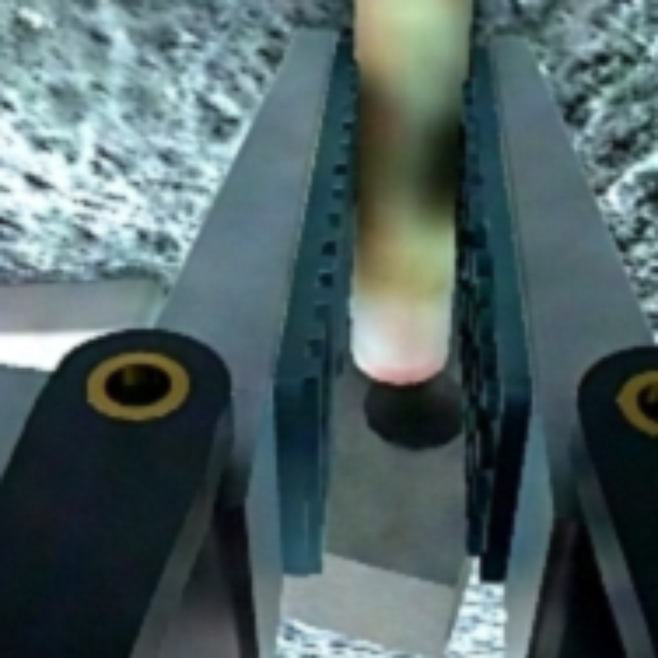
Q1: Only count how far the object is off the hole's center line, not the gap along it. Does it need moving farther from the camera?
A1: No.
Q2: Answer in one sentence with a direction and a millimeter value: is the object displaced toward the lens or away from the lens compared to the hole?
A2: It is displaced 7 mm away from the lens.
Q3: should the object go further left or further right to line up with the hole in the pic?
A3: further right
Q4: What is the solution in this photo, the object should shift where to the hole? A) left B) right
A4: B
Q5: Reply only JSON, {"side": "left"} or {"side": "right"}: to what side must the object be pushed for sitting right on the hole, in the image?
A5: {"side": "right"}
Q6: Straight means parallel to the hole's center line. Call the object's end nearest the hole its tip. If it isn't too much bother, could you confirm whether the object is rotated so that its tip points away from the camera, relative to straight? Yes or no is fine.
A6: No
